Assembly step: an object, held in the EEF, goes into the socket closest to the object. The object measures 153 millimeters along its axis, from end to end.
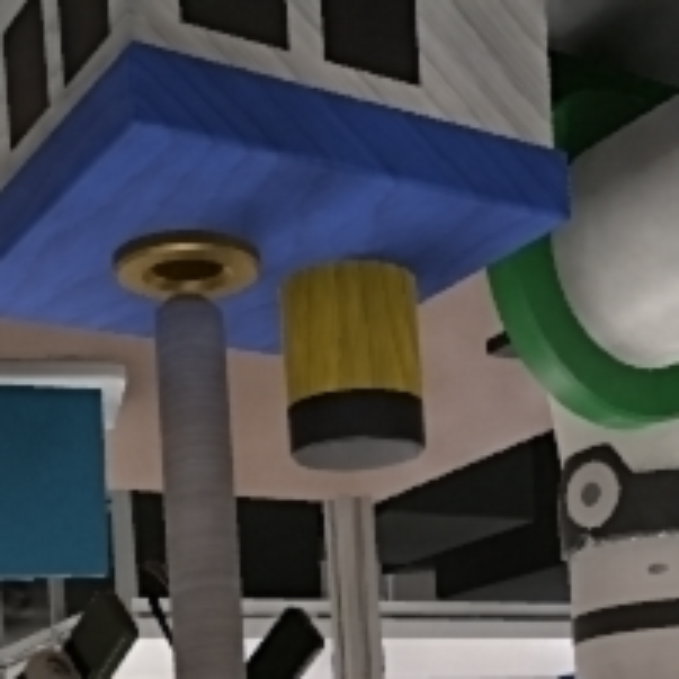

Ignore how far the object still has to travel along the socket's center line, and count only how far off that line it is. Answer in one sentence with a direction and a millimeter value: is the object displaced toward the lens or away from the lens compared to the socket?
It is displaced 2 mm toward the lens.
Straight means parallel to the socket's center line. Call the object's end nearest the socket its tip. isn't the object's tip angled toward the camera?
no
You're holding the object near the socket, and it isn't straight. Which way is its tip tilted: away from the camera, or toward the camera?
away
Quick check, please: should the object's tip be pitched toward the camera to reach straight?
Yes
